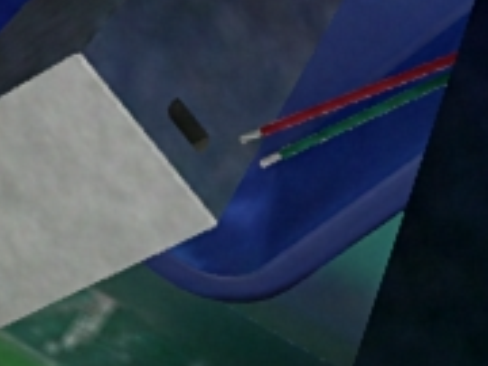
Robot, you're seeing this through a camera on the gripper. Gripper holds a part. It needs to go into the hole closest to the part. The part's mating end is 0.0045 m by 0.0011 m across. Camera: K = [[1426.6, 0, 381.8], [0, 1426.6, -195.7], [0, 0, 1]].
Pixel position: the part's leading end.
(251, 151)
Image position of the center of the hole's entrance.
(188, 125)
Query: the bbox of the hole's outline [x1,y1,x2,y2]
[167, 98, 209, 152]
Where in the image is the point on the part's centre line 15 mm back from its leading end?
(352, 108)
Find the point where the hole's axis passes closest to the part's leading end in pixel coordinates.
(239, 99)
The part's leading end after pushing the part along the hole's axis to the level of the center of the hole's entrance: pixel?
(200, 177)
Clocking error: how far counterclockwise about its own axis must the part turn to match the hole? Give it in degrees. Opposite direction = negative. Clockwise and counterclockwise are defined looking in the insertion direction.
-4
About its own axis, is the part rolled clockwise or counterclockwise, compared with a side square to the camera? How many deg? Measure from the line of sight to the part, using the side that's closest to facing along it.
counterclockwise, 28°
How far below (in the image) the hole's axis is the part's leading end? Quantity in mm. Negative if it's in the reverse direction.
5.7
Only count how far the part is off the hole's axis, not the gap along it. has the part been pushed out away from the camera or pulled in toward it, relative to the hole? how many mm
pulled in toward the camera, 2.1 mm
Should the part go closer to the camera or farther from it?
Farther
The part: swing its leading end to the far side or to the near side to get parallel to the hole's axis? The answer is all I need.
near side
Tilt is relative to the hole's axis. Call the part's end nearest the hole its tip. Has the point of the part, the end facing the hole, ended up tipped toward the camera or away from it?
Away from it
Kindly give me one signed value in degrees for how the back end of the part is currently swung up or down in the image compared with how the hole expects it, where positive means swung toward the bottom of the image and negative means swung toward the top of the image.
+3°
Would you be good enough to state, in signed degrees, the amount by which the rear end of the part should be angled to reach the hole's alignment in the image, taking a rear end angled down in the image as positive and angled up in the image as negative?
-3°
